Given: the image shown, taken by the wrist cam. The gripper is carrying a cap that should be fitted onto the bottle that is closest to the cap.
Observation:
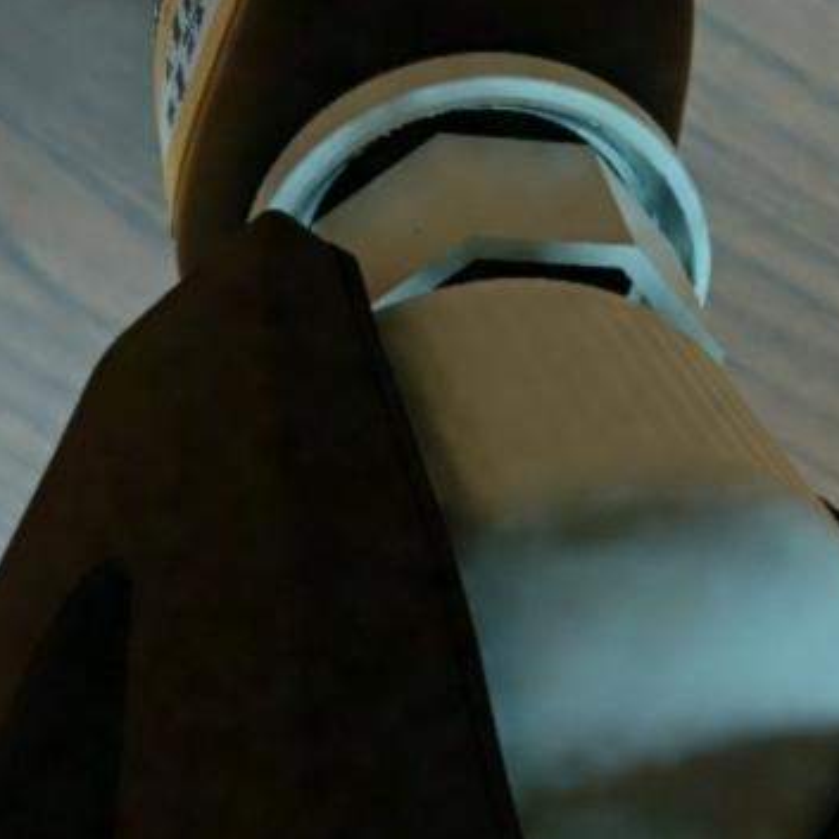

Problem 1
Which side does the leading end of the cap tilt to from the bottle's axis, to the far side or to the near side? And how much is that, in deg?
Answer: 1.5° to the far side

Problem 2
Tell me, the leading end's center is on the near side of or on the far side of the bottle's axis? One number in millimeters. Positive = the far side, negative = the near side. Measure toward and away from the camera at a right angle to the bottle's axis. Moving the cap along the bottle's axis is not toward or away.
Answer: -6.4

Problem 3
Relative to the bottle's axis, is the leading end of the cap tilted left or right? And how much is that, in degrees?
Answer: 8.8° left

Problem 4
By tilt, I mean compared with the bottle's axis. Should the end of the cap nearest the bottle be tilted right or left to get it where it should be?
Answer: right
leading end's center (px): [472, 554]
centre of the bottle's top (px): [519, 412]
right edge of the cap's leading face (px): [754, 444]
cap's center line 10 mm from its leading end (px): [539, 682]
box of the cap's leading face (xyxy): [157, 276, 755, 802]
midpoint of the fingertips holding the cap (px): [521, 471]
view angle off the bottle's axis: 36.3°
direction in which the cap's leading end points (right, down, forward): [-0.34, -0.44, 0.83]
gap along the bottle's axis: 18.8 mm
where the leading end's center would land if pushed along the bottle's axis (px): [421, 343]
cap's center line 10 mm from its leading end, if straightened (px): [506, 698]
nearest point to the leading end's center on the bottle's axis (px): [583, 626]
